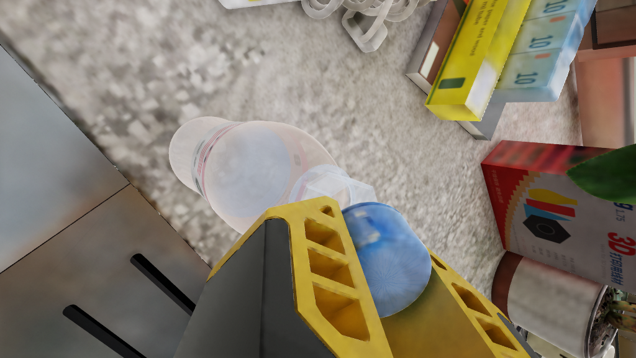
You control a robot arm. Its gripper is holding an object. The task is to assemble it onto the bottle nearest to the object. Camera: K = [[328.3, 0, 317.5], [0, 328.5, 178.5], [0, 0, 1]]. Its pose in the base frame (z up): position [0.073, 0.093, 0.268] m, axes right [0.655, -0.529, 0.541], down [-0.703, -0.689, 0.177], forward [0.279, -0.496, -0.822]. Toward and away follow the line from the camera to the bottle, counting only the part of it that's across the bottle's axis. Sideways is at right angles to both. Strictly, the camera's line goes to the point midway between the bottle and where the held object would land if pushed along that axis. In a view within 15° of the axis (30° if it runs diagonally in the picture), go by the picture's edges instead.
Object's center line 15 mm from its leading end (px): [378, 272]
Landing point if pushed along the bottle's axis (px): [348, 235]
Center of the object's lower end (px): [362, 242]
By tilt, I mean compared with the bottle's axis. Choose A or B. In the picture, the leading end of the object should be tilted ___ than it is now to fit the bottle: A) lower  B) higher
A
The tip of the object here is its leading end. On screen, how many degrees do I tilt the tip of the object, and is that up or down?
21°, down
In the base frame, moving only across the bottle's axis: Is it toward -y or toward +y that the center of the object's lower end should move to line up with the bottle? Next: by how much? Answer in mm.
+y, 4.5 mm
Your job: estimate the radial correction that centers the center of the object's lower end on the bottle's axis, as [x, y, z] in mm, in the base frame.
[5.4, 4.5, 0.0]
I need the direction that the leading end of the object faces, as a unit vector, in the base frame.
[0.41, -0.06, -0.91]
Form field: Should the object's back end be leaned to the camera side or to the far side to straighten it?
The back end should be leaned 12° to the far side.
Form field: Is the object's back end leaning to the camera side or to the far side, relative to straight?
The back end leans 12° to the camera side.
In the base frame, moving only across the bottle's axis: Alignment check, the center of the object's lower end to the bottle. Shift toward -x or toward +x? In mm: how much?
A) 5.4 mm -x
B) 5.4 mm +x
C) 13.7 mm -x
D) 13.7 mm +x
B
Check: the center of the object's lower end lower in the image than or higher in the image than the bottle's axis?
Lower
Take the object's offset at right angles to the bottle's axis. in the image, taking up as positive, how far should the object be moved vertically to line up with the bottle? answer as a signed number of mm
+6.7 mm
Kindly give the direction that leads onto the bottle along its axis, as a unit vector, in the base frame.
[0.00, 0.00, -1.00]
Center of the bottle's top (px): [352, 216]
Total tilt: 24 degrees
